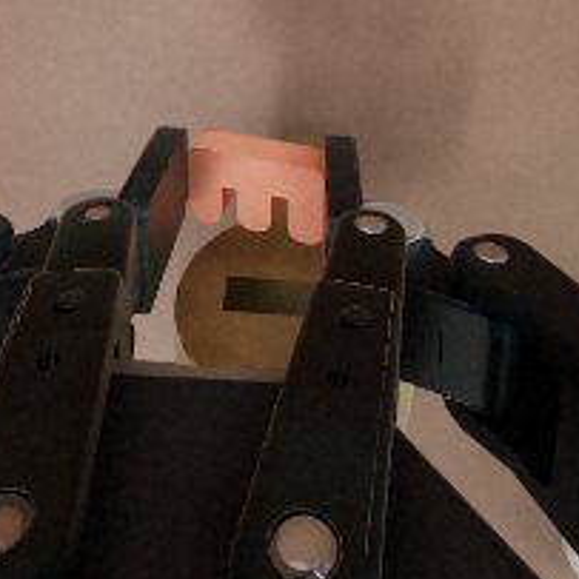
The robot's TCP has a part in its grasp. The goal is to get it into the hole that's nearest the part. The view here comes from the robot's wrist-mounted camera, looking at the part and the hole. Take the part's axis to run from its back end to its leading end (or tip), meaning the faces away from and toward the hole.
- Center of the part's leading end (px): (258, 222)
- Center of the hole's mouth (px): (298, 297)
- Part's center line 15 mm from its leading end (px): (260, 168)
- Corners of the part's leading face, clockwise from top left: (204, 197), (324, 223), (317, 248), (192, 220)
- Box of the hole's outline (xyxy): [222, 275, 374, 321]
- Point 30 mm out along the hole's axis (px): (307, 188)
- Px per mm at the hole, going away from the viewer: 3.6

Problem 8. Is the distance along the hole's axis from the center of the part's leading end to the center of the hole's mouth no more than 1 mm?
No
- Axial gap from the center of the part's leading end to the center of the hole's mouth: 12.6 mm
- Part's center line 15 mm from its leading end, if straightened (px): (261, 168)
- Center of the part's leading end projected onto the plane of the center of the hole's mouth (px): (256, 264)

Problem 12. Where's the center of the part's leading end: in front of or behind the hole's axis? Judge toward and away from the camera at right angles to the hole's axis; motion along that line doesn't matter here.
Behind

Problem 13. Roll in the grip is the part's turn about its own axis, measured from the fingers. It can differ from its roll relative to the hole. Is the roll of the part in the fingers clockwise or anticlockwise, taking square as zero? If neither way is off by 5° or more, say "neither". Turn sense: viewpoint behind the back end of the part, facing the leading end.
Clockwise

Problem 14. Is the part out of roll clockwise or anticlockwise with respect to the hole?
Clockwise

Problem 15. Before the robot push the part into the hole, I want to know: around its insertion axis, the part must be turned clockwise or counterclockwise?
Counterclockwise
